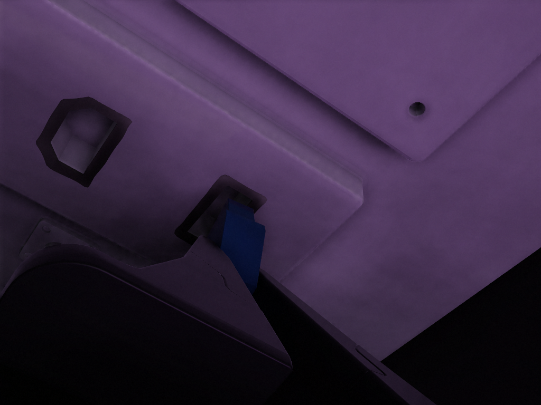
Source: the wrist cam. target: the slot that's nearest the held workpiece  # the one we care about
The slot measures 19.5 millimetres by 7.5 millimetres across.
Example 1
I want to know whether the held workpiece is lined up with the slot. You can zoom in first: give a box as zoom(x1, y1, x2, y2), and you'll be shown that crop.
zoom(180, 160, 310, 290)
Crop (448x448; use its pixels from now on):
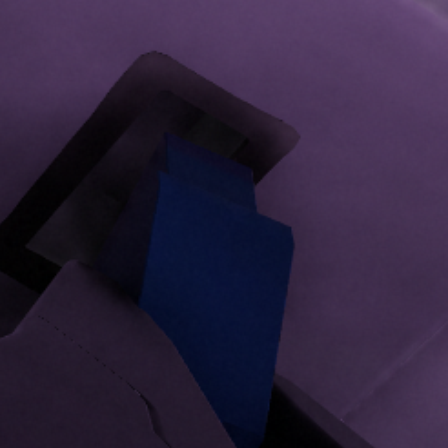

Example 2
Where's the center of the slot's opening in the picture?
x=132, y=197

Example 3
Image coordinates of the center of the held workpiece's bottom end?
x=149, y=258

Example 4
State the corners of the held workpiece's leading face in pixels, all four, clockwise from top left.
x=165, y=131, x=252, y=168, x=134, y=379, x=49, y=345

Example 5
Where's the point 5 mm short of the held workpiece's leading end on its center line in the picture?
x=151, y=294

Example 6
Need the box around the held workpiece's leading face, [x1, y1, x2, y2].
[49, 131, 252, 379]

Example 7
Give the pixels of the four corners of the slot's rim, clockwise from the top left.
x=163, y=85, x=254, y=139, x=103, y=300, x=16, y=252

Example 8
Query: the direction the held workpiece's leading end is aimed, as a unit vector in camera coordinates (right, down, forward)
[-0.09, -0.44, 0.89]

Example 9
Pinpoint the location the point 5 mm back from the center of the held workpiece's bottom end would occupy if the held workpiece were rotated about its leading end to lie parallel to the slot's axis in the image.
x=140, y=307

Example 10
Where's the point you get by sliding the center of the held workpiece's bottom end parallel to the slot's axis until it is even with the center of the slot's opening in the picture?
x=158, y=206

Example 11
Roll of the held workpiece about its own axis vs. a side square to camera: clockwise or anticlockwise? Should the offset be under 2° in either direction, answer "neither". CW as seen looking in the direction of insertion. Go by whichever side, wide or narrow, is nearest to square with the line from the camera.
Clockwise

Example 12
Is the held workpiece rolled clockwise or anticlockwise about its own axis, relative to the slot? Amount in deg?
8° anticlockwise

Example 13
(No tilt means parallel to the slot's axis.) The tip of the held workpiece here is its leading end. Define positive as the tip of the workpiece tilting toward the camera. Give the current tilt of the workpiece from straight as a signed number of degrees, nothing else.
-14

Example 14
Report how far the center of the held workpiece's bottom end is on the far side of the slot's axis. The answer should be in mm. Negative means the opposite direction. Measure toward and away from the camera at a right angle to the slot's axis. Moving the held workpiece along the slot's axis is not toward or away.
0.4

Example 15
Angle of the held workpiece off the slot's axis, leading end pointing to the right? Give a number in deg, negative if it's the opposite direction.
-6

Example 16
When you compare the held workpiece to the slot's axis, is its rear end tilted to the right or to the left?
Right

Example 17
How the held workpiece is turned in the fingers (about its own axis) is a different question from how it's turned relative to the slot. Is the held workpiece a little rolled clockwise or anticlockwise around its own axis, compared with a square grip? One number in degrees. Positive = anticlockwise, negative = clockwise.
8
